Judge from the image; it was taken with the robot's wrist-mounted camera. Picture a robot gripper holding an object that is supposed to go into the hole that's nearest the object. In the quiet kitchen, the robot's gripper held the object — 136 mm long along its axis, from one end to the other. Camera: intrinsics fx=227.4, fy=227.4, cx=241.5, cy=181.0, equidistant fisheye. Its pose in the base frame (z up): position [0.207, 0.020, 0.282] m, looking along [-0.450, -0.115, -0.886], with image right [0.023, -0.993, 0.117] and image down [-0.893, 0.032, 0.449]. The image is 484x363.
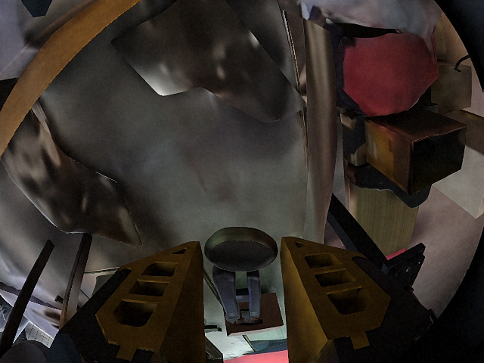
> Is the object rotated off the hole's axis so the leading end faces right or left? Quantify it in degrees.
Right, 15 degrees
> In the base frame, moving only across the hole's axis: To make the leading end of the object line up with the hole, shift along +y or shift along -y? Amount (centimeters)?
-y, 1.51 cm
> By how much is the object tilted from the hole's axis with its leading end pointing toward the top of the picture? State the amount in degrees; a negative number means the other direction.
-1
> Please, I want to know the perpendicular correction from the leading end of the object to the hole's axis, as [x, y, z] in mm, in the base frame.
[-1.5, -15.1, -4.8]
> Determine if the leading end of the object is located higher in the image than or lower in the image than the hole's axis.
Lower
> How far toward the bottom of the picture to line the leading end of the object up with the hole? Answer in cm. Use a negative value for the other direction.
-0.59
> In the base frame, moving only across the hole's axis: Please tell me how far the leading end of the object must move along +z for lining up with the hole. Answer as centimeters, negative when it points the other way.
-0.48
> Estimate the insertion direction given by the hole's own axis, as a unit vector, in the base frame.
[-0.95, 0.18, -0.27]
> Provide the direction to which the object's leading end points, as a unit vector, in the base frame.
[-0.97, -0.09, -0.22]
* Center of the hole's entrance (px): [249, 322]
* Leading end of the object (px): [240, 321]
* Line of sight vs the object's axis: 15 degrees
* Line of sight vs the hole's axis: 20 degrees
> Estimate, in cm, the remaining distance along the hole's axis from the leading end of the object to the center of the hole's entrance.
Can't tell exactly at this size: roughly 0.90 to 3.40 cm. A closer look would settle it.
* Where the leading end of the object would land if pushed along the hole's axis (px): [235, 326]
